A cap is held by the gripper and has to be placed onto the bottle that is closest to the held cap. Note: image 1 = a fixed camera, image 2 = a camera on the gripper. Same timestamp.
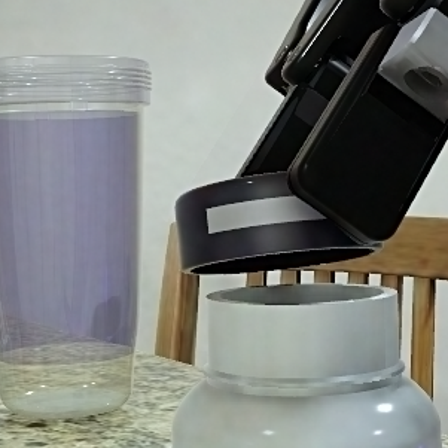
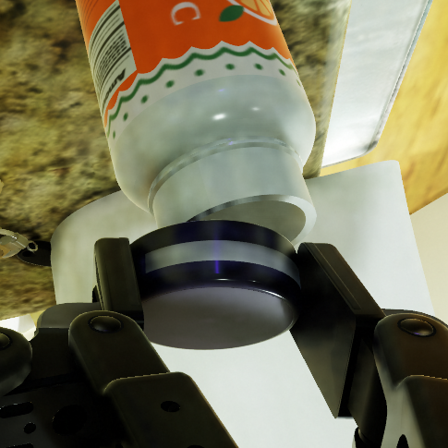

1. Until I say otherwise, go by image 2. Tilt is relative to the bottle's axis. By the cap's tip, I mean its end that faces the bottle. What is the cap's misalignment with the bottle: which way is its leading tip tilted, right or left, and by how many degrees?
Right, 11 degrees
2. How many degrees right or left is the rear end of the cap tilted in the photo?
11° left.
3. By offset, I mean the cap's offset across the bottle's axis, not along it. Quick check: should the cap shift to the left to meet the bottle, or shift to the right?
It should shift to the right.
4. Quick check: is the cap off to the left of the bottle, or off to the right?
It's off to the left.
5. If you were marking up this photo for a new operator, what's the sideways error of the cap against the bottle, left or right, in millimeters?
Left, 8.8 mm
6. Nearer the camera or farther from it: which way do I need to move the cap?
Farther from it.
